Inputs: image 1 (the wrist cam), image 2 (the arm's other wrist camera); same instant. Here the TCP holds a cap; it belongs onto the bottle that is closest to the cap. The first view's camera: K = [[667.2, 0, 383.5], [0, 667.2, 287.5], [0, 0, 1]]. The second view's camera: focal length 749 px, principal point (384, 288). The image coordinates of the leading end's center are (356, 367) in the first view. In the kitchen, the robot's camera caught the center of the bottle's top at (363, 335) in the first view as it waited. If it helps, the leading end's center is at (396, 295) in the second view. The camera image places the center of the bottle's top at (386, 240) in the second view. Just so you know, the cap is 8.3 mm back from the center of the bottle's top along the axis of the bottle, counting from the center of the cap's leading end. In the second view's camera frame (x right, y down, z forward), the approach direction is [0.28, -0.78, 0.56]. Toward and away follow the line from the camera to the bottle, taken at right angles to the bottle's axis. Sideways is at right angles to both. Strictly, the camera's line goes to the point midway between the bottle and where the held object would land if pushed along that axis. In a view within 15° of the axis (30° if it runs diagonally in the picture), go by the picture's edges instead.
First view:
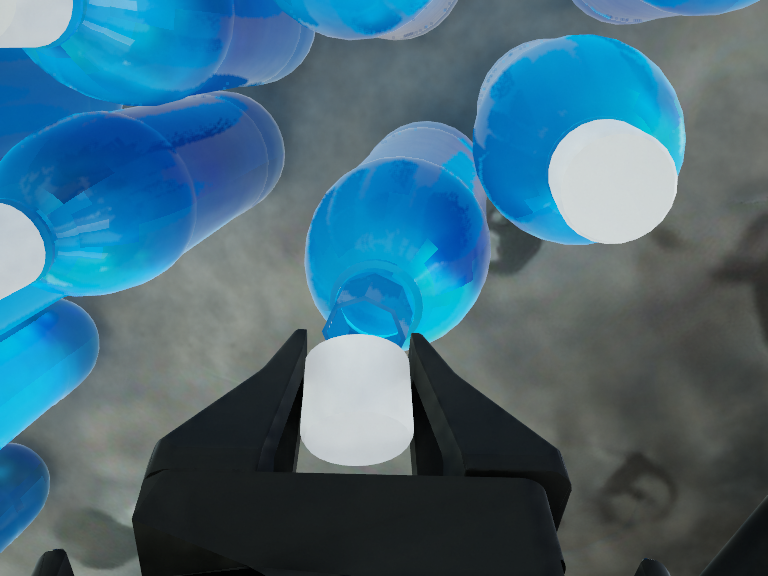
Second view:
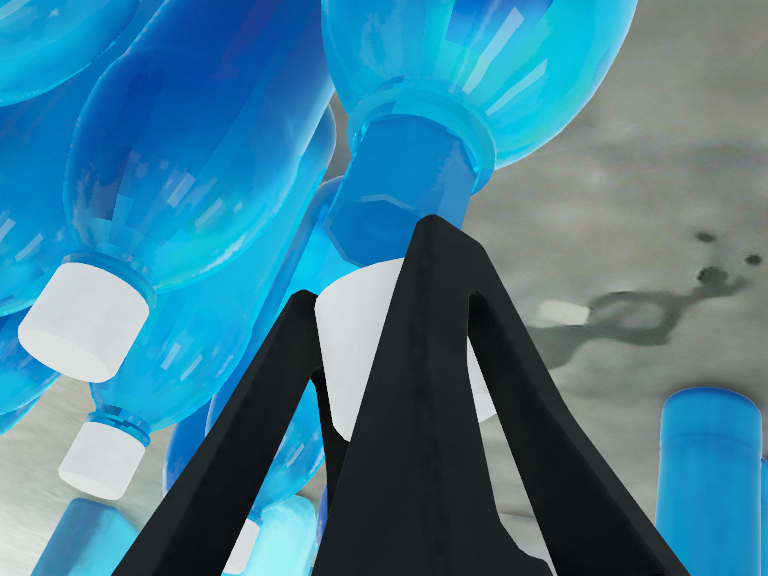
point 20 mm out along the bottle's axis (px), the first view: (351, 365)
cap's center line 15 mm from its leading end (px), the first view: (357, 411)
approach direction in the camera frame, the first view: [0.14, -0.34, 0.93]
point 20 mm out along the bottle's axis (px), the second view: (354, 327)
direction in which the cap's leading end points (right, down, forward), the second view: [-0.18, -0.90, 0.41]
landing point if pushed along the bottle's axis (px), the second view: (408, 261)
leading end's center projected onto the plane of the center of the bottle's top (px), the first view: (361, 354)
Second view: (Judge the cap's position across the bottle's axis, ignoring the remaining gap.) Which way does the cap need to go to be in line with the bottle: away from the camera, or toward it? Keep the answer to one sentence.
It needs to go toward the camera.
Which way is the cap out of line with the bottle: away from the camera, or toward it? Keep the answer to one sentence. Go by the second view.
It is out of line away from the camera.
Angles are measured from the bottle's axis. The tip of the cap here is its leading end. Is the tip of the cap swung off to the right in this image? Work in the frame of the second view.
No.
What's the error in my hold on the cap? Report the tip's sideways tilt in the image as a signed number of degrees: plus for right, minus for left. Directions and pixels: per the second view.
-28°
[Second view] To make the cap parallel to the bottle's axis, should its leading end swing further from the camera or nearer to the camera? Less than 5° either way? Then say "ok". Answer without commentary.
further
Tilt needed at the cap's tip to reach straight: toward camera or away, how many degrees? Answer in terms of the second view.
Away, 6°
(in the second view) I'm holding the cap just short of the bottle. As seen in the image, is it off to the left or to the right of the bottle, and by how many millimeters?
To the right, 5.2 mm
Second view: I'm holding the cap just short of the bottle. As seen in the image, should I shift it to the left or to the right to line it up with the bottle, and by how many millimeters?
To the left, 5.2 mm
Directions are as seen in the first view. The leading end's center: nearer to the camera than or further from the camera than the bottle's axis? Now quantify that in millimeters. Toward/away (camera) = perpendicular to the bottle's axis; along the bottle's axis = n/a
further, 6.3 mm
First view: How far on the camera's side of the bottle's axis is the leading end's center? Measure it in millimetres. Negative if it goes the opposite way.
-6.3
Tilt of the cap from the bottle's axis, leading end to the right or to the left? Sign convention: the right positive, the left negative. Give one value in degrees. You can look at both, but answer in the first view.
-18
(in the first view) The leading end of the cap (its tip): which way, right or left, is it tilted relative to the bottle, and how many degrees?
Left, 18°
